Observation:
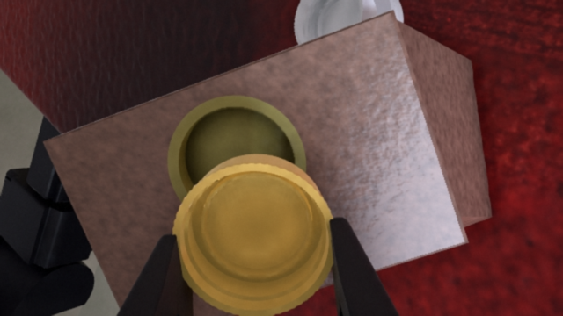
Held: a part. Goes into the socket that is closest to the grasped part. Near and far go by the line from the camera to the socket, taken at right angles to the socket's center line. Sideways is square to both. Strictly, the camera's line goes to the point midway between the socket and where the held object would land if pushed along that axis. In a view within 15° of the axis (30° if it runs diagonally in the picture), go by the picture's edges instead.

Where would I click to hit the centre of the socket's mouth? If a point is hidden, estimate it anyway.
(236, 165)

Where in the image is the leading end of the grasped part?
(257, 219)

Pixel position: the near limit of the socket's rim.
(260, 112)

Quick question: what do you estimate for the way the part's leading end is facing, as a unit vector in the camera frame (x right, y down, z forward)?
[0.01, -0.24, 0.97]

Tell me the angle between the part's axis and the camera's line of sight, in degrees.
20

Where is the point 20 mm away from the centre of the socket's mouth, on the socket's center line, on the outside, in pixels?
(224, 184)

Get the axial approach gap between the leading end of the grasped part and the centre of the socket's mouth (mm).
34.6

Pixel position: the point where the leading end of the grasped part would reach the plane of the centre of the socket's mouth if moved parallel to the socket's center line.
(271, 179)
